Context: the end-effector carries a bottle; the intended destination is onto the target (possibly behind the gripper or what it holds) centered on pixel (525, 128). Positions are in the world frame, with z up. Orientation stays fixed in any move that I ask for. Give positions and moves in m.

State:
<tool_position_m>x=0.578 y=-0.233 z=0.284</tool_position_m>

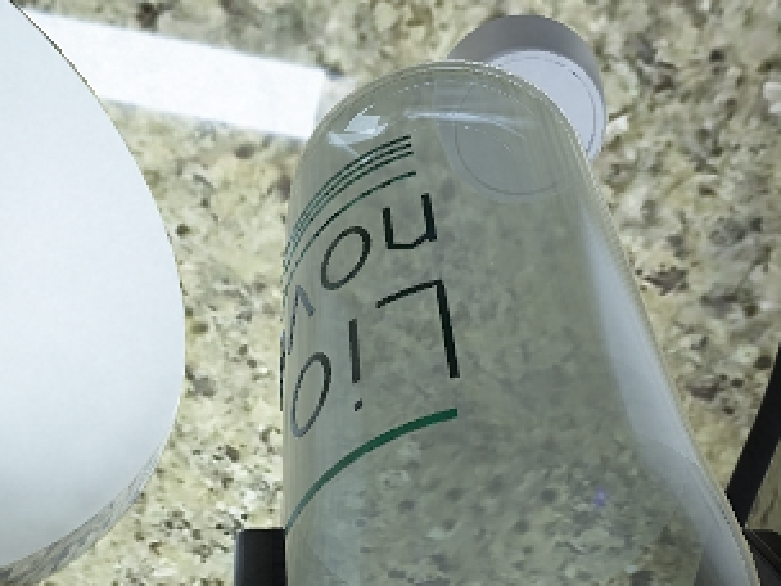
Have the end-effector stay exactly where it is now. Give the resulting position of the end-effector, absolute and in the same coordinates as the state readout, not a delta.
x=0.578 y=-0.233 z=0.284
